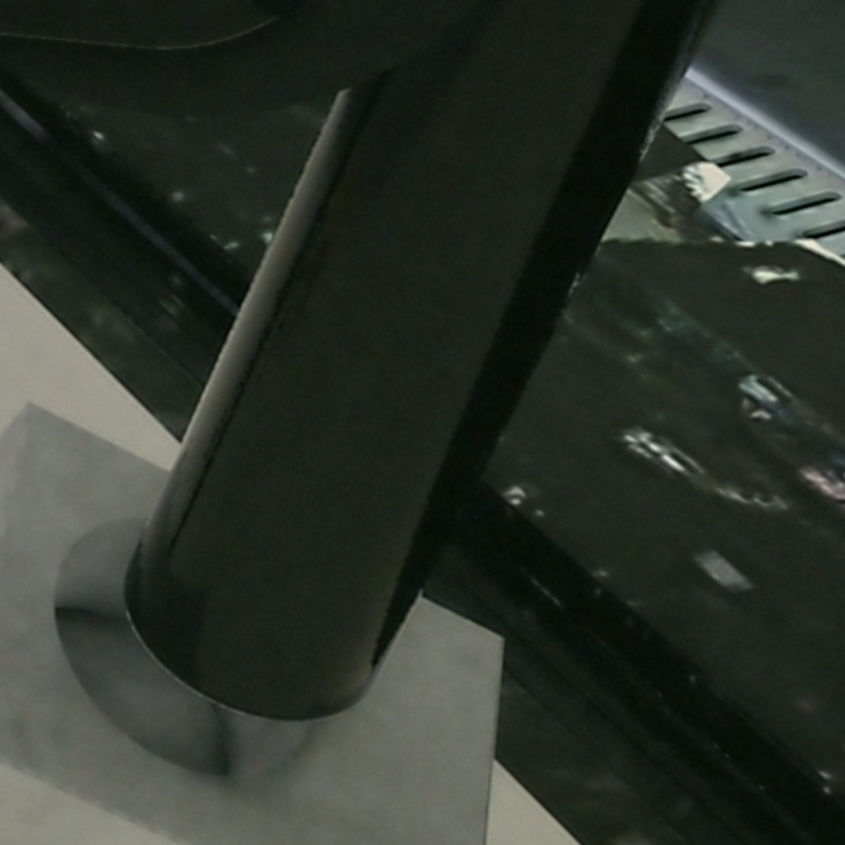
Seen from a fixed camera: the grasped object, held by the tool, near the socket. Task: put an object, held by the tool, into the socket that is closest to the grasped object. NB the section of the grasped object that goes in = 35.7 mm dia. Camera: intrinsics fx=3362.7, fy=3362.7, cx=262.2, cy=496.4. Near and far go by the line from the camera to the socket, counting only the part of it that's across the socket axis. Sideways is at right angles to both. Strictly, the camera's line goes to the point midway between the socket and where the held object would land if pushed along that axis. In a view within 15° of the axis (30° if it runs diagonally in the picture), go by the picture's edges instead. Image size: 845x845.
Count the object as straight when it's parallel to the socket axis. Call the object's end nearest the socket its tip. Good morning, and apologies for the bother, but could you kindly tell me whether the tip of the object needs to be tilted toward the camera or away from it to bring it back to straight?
Away
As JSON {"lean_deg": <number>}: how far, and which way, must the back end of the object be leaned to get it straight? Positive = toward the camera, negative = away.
{"lean_deg": 4}
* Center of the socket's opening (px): [187, 644]
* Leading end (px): [248, 632]
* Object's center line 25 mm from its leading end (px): [315, 489]
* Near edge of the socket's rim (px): [110, 721]
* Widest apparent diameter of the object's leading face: 270 px
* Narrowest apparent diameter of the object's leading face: 164 px
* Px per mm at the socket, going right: 7.7
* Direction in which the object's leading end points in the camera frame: [-0.34, 0.74, 0.58]
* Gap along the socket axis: 6.5 mm
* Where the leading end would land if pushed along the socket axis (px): [223, 657]
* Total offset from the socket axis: 5.4 mm
